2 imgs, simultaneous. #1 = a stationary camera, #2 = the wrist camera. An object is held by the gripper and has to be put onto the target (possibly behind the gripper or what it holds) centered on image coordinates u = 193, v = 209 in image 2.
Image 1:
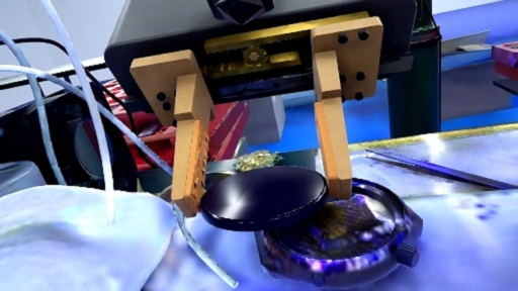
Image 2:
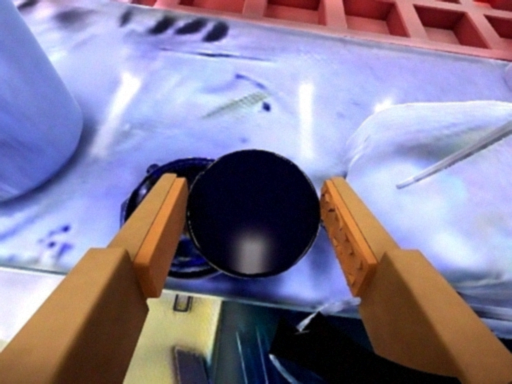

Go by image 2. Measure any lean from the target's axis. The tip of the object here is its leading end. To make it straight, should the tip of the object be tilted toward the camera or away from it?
The tip should be tilted 6° toward the camera.

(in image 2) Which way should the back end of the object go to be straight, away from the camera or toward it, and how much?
Away from the camera, 6 degrees.

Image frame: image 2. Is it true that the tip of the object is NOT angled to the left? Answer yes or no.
yes

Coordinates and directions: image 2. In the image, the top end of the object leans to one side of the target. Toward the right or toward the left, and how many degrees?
Toward the left, 3°

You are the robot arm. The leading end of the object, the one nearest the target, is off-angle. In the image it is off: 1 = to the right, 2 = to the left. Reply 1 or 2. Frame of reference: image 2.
1

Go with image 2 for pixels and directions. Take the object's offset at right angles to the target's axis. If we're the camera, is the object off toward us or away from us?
toward us

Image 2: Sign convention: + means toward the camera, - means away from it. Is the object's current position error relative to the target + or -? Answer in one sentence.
The error is +.

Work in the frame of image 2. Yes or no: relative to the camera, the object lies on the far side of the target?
No

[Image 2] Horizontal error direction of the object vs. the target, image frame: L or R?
R
